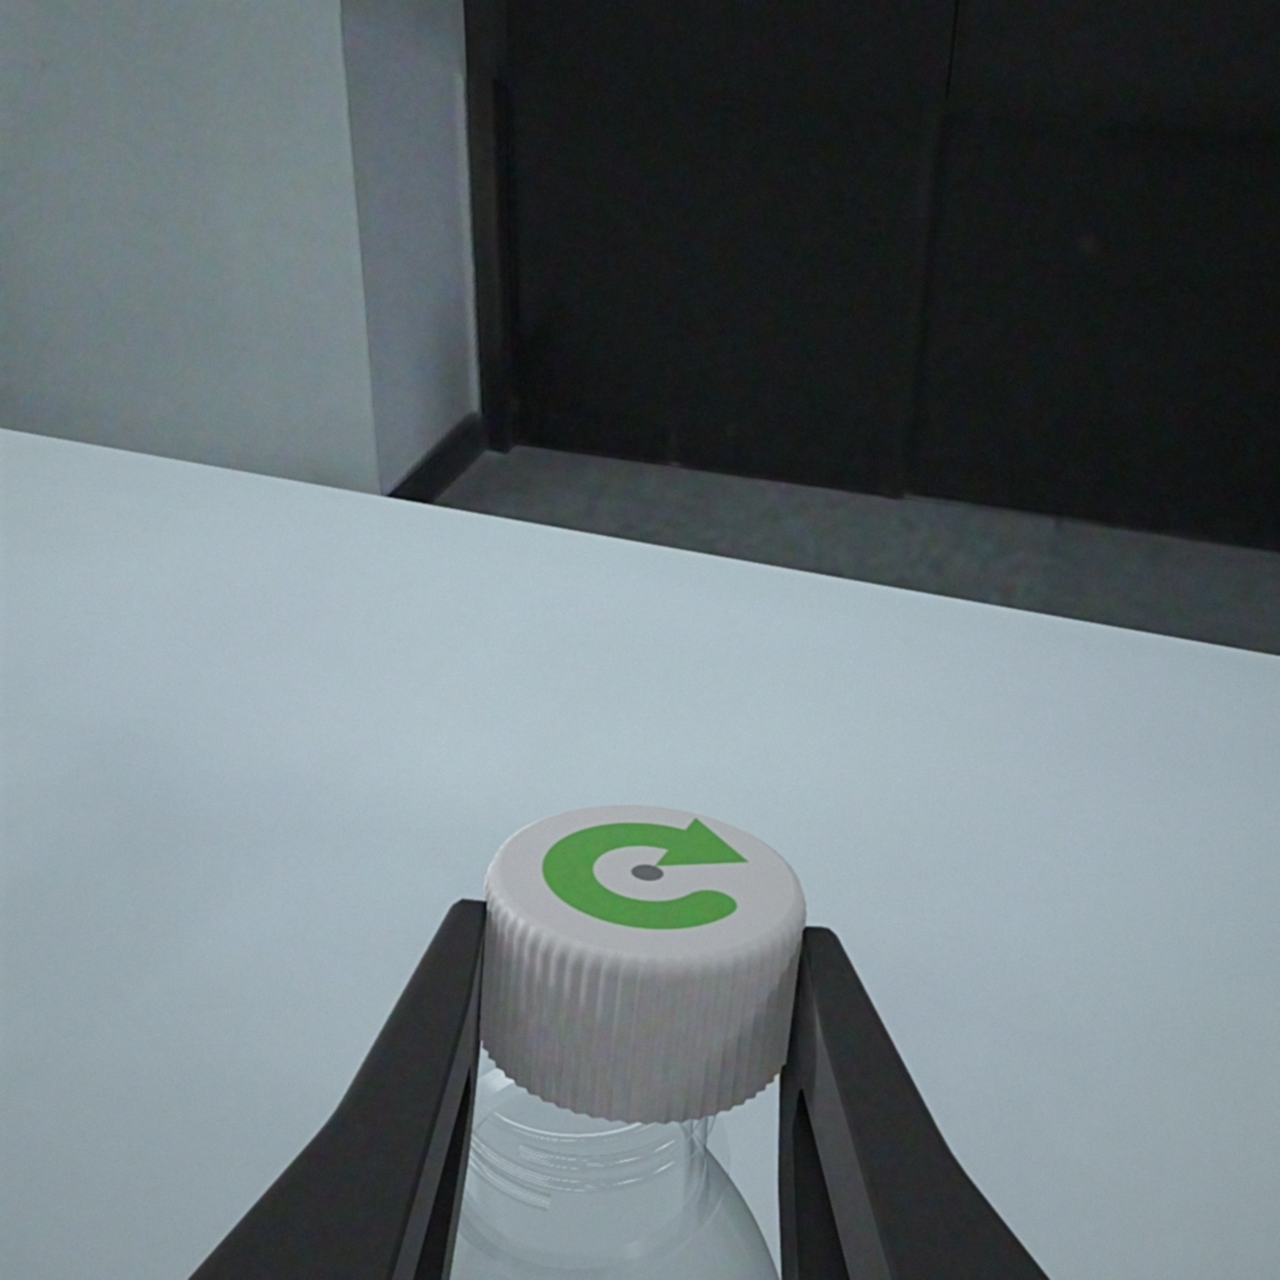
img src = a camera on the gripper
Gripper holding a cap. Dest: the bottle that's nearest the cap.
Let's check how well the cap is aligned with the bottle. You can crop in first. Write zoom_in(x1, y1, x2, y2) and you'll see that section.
zoom_in(370, 700, 950, 1280)
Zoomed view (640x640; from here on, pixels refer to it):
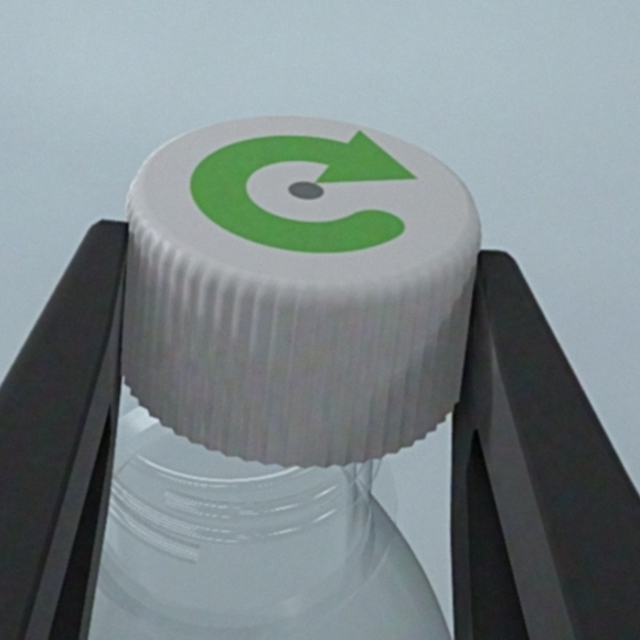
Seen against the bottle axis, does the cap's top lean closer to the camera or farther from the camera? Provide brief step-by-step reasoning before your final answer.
Lower end at (290, 354)
10 mm back along its center line: (299, 259)
If it were straight, that would be at (291, 270)
The difference has a component of 12.1 px farther from the camera
At about 7.62 px/mm, that's 12.1 / 7.62 = 1.6 mm
Its top leans asin(1.6 / 10) = 9° that way, so its lower end points closer to the camera
So: Farther
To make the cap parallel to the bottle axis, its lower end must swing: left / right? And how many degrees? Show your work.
Lower end at (290, 354)
10 mm back along its center line: (299, 259)
If it were straight, that would be at (291, 270)
The difference has a component of 8.4 px right
At about 11.33 px/mm, that's 8.4 / 11.33 = 0.7 mm
Its top leans asin(0.7 / 10) = 4° that way, so its lower end points left
So: 4° right
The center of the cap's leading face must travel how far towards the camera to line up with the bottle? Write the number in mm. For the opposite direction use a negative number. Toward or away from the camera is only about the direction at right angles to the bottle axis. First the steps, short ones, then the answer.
Lower end at (290, 354), bottle at (230, 374)
Gap along the axis ≈ 4.9 mm
Pushed straight on, it lands at (289, 393)
Its miss has a component of 19.7 px closer to the camera
Scale that way ≈ 7.9 px/mm
Offset = 19.7 / 7.9 = 2.5 mm
So: -2.5
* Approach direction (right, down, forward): [-0.01, 0.87, 0.50]
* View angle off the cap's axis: 55°
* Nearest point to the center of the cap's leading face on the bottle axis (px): (229, 335)
